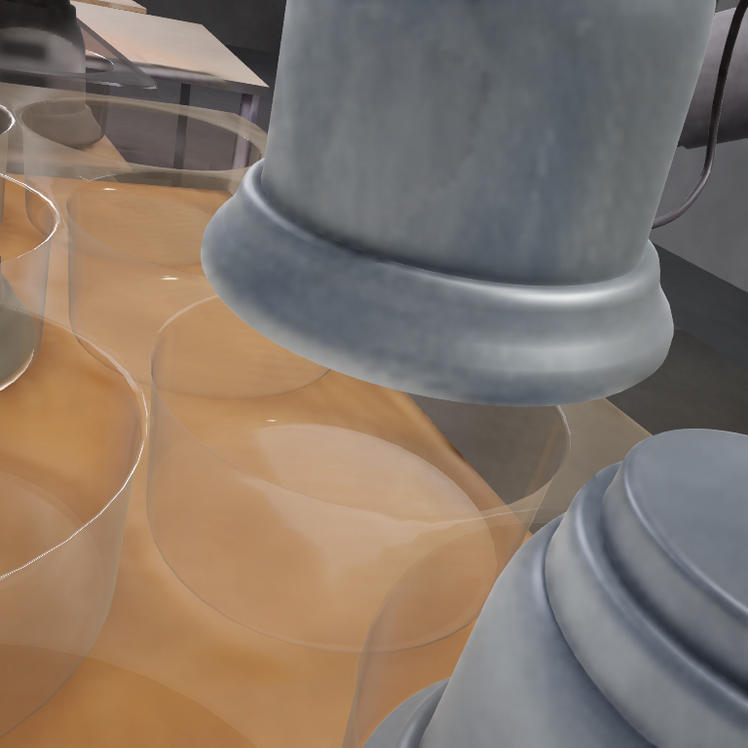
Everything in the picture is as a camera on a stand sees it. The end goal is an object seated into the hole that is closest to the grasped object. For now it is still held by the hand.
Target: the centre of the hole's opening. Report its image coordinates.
(365, 378)
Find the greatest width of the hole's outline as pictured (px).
425
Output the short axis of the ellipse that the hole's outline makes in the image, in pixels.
204
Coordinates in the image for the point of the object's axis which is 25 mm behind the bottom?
(462, 157)
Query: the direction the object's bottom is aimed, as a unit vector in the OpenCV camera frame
[-0.16, 0.85, 0.50]
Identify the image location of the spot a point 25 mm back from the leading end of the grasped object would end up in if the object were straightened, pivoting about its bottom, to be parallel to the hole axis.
(469, 157)
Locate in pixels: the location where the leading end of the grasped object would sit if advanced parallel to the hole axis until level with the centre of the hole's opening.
(394, 429)
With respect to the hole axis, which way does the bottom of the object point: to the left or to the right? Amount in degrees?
3° right
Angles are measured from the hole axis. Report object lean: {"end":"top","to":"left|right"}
{"end":"top","to":"left"}
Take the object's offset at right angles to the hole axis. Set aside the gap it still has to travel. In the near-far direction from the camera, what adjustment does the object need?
Move it farther from the camera.
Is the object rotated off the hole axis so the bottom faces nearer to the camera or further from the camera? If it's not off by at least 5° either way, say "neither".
neither
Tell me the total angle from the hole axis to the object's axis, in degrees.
4
